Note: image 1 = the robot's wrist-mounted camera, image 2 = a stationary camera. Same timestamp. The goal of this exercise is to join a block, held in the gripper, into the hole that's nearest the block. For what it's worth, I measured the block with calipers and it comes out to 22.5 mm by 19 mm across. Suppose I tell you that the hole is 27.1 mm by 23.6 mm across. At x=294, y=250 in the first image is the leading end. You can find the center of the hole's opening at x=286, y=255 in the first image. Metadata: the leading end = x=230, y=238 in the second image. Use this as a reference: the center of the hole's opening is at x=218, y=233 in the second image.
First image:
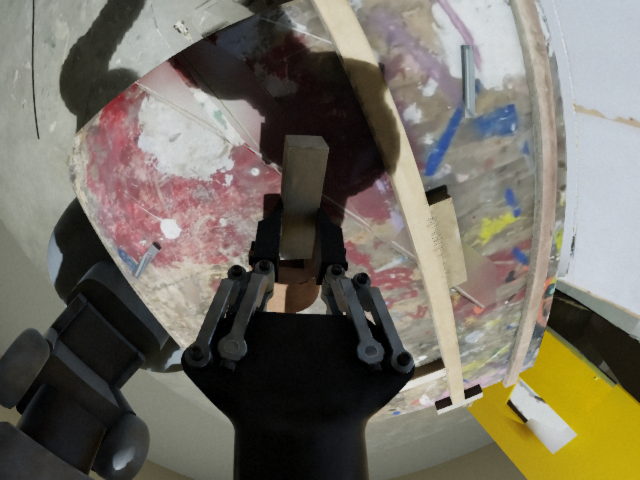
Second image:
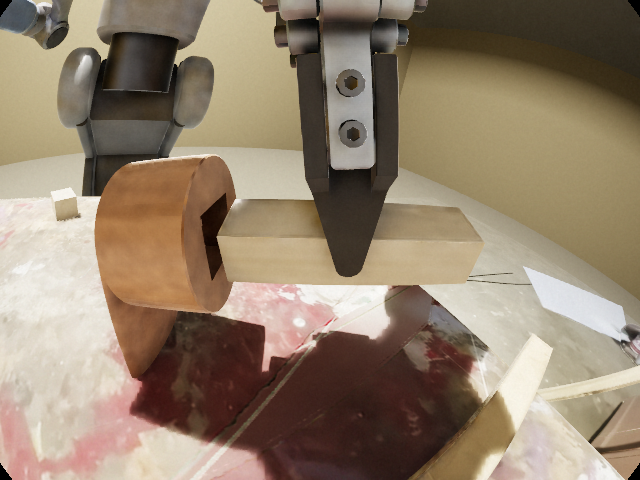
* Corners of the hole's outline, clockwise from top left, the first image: x=270, y=243, x=305, y=246, x=304, y=268, x=266, y=265
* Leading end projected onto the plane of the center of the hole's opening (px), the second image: x=213, y=238
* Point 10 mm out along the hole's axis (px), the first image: x=287, y=245
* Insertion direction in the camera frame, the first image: [-0.12, 0.75, 0.65]
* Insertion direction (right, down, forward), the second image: [-1.00, -0.01, -0.03]
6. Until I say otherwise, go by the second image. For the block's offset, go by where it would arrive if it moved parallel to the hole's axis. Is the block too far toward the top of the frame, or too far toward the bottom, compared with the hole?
Too far toward the bottom
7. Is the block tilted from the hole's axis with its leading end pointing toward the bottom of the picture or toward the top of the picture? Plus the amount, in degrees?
Up, 1 degree
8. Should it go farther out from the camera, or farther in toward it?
Farther out from the camera, 4.9 mm.
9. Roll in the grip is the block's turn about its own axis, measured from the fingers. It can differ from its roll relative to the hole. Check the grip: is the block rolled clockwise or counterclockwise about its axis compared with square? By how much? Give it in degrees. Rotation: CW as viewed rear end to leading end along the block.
Counterclockwise, 9 degrees
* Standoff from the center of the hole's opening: 0.0064 m
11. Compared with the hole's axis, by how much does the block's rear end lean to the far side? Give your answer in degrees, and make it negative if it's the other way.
0
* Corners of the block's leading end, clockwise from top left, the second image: x=235, y=198, x=241, y=240, x=227, y=281, x=216, y=236
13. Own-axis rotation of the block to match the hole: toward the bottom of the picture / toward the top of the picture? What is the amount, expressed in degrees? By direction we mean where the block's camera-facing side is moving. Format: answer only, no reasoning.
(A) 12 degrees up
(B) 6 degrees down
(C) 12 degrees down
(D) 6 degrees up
A
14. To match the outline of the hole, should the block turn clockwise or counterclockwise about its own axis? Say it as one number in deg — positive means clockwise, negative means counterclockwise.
12
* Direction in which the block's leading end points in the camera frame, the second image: [-1.00, -0.02, -0.03]
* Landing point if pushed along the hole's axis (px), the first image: x=293, y=256
